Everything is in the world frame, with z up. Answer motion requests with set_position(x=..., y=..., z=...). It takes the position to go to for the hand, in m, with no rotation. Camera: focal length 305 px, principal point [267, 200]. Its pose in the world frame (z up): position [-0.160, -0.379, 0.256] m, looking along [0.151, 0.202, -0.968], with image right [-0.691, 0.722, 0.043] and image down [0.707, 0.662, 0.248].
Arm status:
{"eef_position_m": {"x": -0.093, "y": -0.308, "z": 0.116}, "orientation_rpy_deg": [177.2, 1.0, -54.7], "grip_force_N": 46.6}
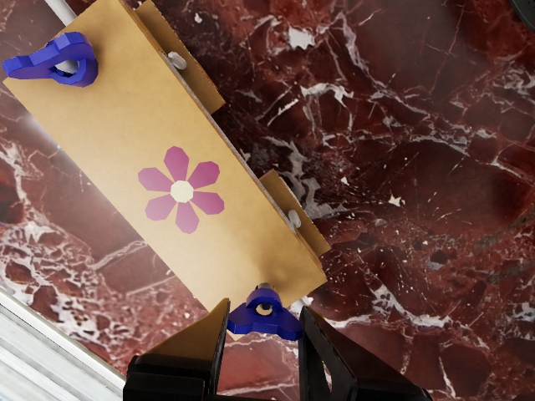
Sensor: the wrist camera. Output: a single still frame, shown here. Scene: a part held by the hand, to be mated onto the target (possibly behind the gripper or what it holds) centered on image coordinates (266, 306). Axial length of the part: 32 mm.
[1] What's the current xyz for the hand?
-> {"x": -0.093, "y": -0.308, "z": 0.116}
